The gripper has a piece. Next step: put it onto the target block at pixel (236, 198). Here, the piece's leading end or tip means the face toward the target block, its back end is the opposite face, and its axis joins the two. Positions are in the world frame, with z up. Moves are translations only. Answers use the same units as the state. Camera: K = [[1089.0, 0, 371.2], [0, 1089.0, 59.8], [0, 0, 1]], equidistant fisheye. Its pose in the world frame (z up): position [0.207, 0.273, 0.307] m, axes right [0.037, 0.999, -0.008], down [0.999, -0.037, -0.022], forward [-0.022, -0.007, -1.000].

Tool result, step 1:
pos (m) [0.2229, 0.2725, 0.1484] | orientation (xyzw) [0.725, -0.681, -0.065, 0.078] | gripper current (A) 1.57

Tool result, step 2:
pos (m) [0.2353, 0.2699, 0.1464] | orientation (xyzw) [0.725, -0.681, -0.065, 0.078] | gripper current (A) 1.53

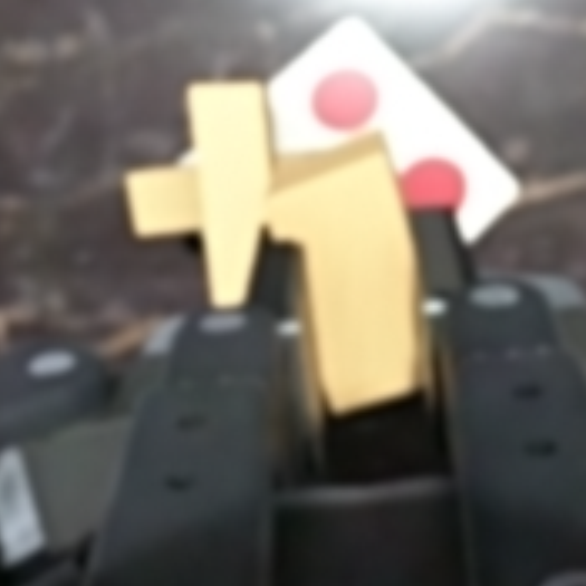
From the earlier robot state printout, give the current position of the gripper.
[0.2353, 0.2699, 0.1464]
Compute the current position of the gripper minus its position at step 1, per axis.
[0.0124, -0.0026, -0.0020]
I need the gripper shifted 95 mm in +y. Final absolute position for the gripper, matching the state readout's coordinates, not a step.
[0.2353, 0.3649, 0.1464]
